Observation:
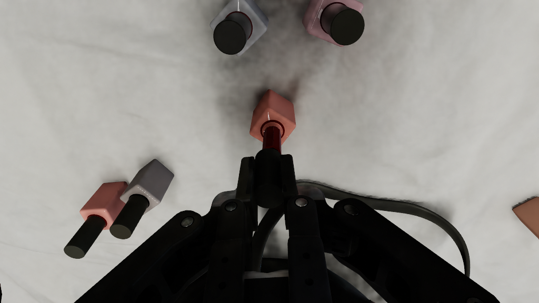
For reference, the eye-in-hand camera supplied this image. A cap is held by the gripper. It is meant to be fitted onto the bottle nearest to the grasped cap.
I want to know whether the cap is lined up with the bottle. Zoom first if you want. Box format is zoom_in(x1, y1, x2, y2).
zoom_in(230, 120, 330, 220)
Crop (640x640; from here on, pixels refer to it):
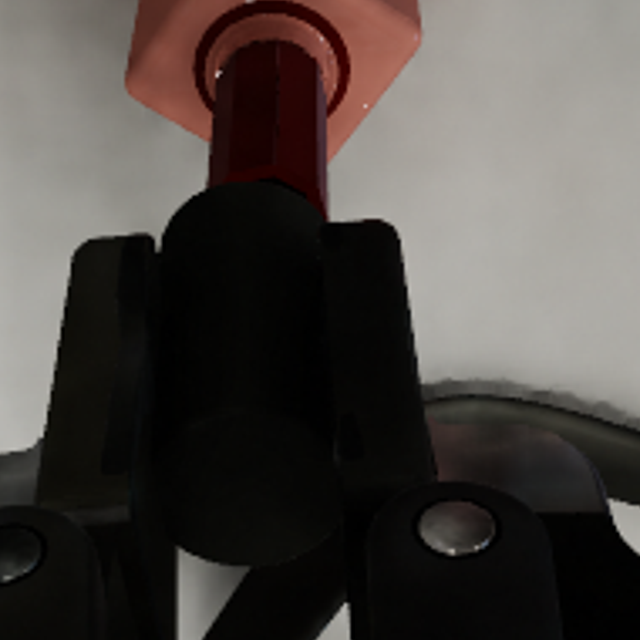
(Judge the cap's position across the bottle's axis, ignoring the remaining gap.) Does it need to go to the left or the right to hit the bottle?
right
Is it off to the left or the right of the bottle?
left
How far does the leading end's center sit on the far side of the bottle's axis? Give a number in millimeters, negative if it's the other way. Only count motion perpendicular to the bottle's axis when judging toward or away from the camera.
-2
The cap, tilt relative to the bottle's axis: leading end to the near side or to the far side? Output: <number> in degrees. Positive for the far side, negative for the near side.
0
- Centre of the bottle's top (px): (266, 217)
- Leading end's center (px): (247, 253)
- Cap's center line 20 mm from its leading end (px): (246, 380)
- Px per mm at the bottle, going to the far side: 8.3
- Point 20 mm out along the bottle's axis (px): (262, 332)
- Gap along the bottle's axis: 10 mm
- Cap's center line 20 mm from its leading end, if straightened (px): (241, 380)
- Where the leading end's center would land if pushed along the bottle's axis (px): (249, 198)
